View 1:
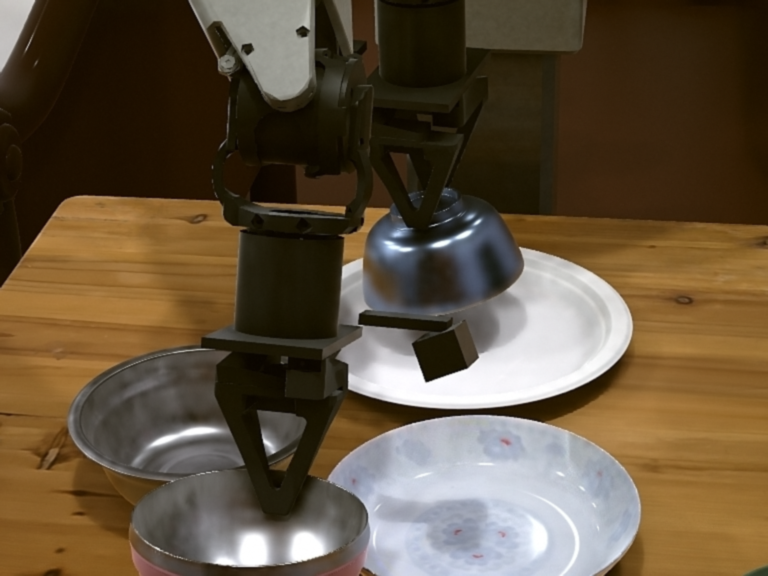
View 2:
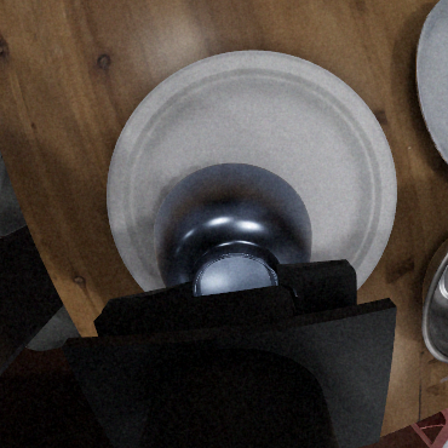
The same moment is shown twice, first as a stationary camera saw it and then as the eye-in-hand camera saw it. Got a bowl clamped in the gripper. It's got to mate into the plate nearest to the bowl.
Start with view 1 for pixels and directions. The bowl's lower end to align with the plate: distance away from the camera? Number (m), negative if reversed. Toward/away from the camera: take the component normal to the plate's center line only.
-0.0246

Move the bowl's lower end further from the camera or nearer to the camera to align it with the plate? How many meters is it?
0.0246 m nearer

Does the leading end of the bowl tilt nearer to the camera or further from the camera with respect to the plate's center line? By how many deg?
3° nearer

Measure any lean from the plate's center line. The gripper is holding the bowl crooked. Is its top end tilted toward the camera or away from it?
away

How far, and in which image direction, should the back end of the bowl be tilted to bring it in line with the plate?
12° to the right

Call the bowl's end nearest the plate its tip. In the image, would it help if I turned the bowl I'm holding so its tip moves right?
No
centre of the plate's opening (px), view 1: [460, 318]
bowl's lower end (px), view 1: [443, 280]
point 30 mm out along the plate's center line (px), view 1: [460, 280]
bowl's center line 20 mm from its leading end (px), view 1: [437, 254]
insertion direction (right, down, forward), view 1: [0.02, 0.88, 0.47]
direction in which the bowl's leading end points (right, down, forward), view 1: [0.22, 0.89, 0.40]
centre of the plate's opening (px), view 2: [256, 205]
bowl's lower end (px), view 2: [232, 238]
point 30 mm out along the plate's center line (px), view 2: [258, 214]
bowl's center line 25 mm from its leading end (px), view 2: [234, 257]
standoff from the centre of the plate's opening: 0.0168 m
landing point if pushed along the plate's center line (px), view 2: [233, 231]
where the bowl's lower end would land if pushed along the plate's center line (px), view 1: [444, 301]
